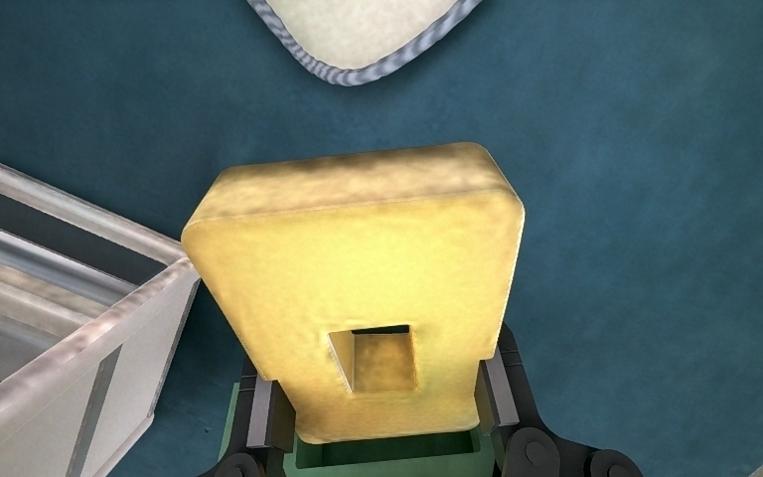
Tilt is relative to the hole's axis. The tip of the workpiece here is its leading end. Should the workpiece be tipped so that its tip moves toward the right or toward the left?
Its tip should move toward the right.

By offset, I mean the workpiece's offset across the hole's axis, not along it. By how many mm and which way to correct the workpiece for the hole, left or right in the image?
3.0 mm left

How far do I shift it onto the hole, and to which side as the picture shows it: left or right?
3.0 mm to the left

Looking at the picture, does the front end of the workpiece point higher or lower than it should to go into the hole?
lower

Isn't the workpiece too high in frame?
Yes
